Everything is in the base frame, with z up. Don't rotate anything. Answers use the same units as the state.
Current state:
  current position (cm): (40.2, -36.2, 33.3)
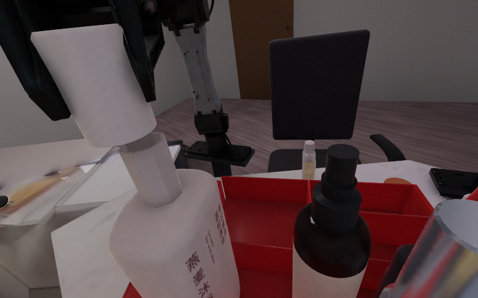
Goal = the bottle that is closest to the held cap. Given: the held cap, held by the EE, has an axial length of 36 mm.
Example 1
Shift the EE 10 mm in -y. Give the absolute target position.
(40.2, -37.2, 33.3)
